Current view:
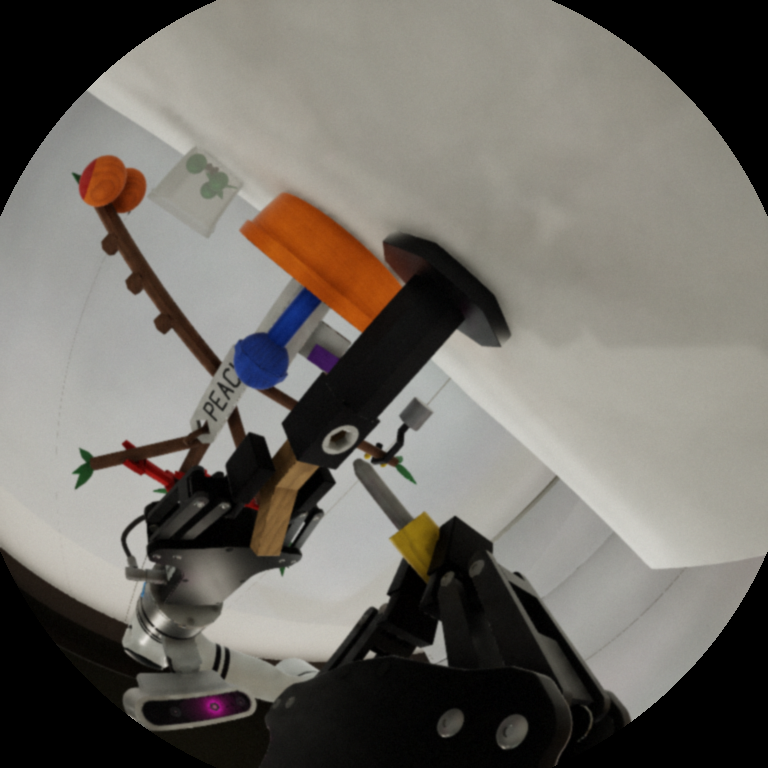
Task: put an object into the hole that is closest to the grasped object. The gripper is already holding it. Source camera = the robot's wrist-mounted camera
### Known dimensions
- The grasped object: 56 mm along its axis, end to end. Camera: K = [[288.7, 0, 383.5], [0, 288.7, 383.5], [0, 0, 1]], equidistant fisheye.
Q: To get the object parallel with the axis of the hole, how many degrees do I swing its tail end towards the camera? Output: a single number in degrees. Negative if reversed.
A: 15

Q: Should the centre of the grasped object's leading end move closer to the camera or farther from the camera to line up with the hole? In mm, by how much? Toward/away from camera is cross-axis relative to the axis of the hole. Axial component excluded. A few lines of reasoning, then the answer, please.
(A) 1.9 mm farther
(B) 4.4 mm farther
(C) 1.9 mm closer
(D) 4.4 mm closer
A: Leading end at [356, 460], hole at [340, 440]
Gap along the axis ≈ 7.6 mm
Pushed straight in, it lands at [346, 445]
Its miss has a component of 7.3 px farther from the camera
Scale that way ≈ 1.65 px/mm
Offset = 7.3 / 1.65 = 4.4 mm
Answer: D

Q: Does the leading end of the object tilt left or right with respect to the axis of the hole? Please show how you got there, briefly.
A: Leading end at [356, 460]
30 mm back along its center line: [410, 529]
If it were straight, that would be at [402, 530]
The difference has a component of 7.5 px right
At about 3.2 px/mm, that's 7.5 / 3.2 = 2.3 mm
Its tail end leans asin(2.3 / 30) = 4° that way, so its leading end points left
Answer: Left
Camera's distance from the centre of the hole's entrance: 10.2 cm
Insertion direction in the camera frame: [-0.51, -0.56, 0.65]
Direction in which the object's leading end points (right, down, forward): [-0.61, -0.68, 0.42]
